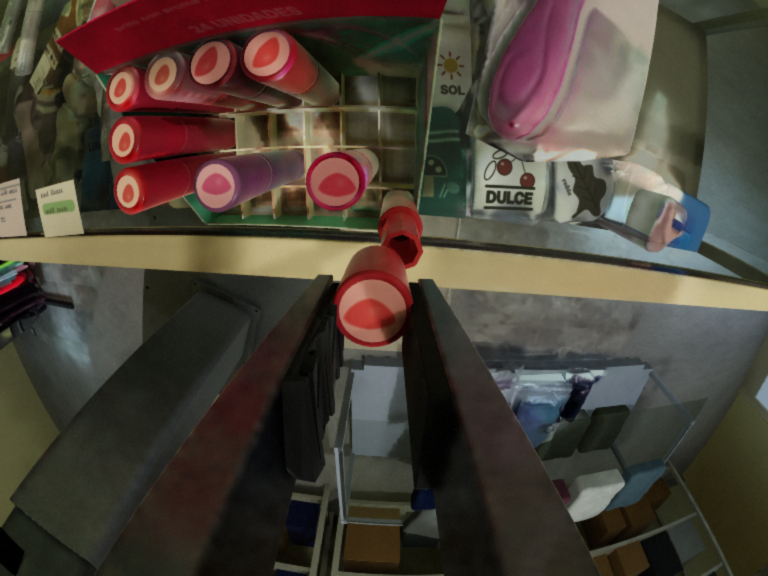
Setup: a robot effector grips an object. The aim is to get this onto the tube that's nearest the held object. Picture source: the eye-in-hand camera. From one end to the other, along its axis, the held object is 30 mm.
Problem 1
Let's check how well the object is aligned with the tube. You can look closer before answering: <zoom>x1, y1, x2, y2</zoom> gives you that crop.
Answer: <zoom>300, 200, 460, 360</zoom>
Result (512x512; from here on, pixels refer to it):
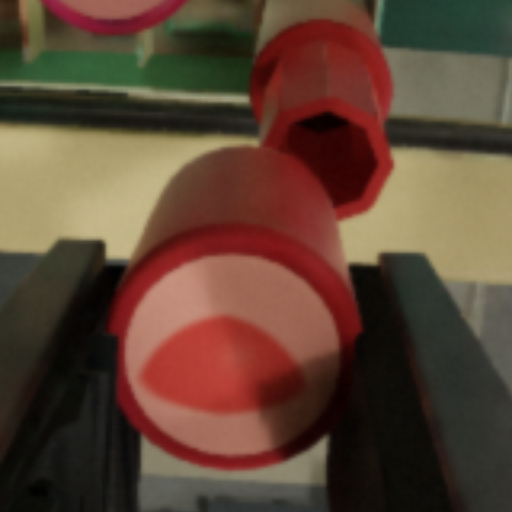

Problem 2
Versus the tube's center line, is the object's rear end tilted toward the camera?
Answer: yes

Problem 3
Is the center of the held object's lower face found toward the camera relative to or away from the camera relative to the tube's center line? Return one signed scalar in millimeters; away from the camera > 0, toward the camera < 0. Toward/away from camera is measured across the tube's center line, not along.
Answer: 5.3

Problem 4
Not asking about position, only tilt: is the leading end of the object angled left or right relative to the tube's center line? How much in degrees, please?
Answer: left, 1°

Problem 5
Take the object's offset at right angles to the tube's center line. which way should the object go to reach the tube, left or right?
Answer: right
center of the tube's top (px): (325, 162)
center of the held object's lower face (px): (244, 236)
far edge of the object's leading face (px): (241, 325)
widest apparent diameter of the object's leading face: 188 px
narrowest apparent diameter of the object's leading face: 180 px
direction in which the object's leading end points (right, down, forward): [0.00, -0.30, 0.96]
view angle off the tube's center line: 18°

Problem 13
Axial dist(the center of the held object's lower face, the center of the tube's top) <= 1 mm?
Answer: no
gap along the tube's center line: 6.5 mm
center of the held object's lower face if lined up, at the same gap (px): (326, 185)
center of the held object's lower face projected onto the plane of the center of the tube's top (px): (247, 211)
